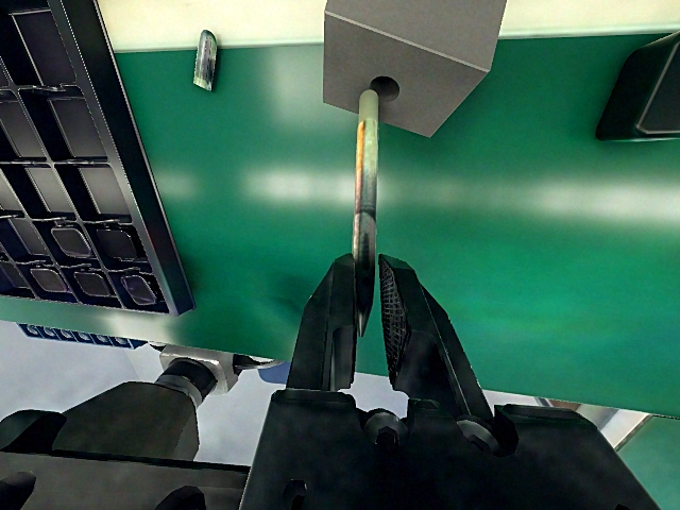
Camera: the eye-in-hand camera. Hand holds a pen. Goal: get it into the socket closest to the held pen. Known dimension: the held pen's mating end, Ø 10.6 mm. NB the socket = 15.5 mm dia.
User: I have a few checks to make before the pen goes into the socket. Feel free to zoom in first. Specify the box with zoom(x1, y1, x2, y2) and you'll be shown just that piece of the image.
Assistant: zoom(330, 40, 460, 170)
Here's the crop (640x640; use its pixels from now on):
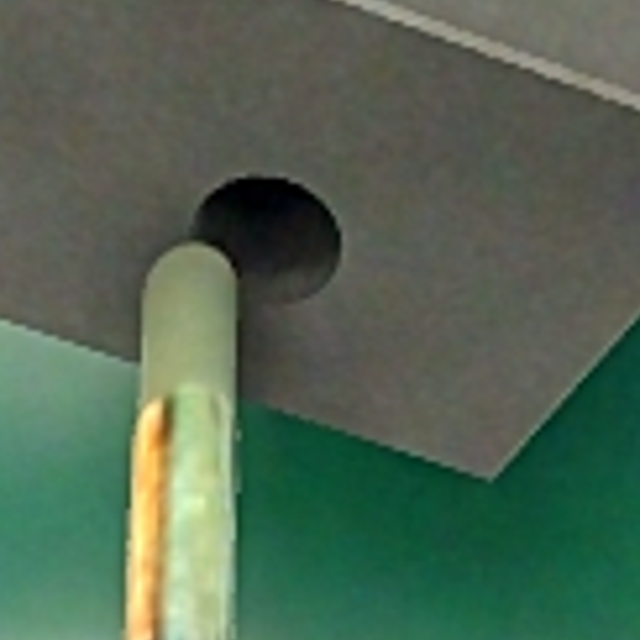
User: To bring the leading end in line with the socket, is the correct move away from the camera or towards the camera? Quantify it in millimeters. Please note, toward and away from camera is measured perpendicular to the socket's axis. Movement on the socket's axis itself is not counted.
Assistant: 4 mm towards
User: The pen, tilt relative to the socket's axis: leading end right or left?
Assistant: left
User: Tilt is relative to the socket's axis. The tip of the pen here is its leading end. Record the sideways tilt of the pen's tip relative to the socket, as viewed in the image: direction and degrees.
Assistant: Left, 12°
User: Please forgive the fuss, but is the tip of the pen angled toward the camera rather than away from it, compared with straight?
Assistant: No
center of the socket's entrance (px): (265, 245)
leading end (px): (191, 278)
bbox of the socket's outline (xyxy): [191, 176, 341, 306]
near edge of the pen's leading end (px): (199, 236)
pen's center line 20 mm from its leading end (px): (185, 449)
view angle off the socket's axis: 49 degrees
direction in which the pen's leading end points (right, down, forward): [0.05, -0.99, 0.15]
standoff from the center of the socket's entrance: 2 mm
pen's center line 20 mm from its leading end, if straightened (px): (143, 456)
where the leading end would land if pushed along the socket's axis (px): (196, 257)
